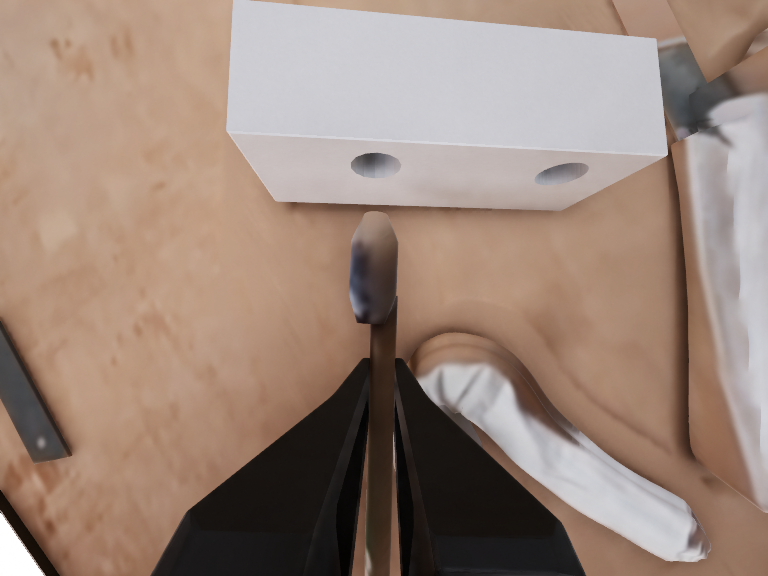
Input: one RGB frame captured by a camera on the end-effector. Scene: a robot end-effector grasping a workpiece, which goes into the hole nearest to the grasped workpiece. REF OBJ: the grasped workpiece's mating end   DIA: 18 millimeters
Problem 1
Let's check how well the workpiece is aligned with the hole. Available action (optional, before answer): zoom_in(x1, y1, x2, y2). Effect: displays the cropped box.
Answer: zoom_in(220, 50, 540, 370)
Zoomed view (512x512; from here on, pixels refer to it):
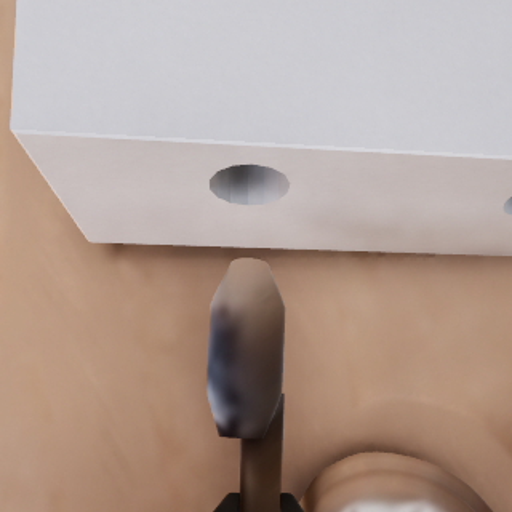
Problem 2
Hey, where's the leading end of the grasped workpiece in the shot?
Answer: [249, 263]
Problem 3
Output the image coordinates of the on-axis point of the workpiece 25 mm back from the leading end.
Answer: [246, 368]
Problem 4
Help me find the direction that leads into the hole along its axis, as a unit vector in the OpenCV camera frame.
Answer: [0.00, -1.00, 0.10]
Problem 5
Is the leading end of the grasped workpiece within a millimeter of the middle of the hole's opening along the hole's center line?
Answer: No
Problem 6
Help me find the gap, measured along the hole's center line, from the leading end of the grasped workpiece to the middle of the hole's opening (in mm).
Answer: 17.4
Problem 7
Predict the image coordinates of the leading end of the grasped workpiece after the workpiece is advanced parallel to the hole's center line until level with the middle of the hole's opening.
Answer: [249, 194]
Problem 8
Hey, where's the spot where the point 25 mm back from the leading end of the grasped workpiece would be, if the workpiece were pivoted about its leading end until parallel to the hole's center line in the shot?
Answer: [249, 367]
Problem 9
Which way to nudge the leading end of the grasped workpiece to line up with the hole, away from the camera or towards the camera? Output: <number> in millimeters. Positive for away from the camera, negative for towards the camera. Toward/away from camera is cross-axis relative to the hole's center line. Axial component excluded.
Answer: -3.7
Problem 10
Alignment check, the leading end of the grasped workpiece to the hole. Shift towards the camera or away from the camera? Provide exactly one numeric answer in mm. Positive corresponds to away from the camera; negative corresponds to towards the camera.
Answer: -3.7
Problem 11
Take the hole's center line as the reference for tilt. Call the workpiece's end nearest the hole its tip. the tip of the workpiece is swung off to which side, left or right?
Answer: right
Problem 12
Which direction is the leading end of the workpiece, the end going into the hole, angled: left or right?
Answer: right
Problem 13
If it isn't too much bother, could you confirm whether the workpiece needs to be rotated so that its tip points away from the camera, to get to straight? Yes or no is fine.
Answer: Yes
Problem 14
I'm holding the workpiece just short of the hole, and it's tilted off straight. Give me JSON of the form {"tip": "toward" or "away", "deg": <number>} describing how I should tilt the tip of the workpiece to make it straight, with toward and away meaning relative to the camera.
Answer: {"tip": "away", "deg": 2}
